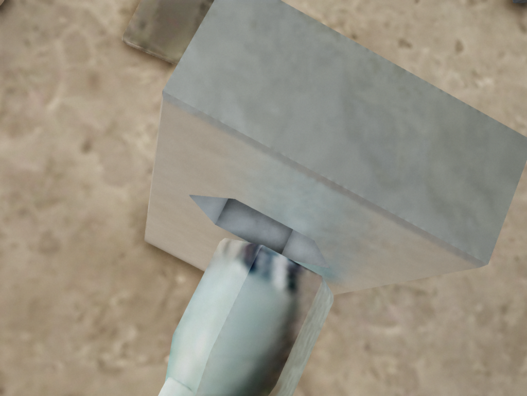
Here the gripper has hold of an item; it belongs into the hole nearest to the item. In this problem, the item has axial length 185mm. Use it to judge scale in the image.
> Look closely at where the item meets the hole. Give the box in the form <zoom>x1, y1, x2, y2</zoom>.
<zoom>130, 116, 410, 396</zoom>
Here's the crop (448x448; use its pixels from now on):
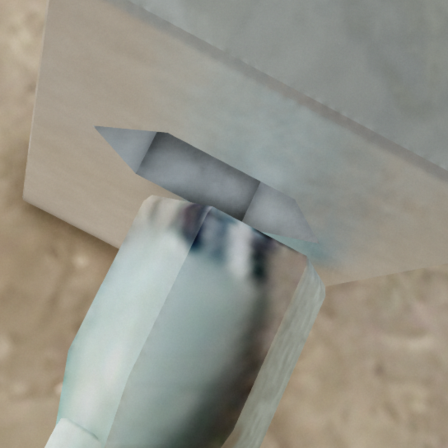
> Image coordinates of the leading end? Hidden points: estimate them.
[239, 240]
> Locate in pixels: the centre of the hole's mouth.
[207, 185]
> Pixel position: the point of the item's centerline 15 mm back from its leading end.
[188, 344]
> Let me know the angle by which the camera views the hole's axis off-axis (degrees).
77
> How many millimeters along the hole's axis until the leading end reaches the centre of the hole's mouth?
2 mm
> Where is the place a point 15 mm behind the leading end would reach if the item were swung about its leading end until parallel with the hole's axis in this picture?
[190, 344]
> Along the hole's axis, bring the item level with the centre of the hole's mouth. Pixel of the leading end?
[245, 227]
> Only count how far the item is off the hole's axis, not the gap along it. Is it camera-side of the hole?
No.
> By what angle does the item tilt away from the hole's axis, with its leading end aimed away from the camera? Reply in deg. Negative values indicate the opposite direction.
1
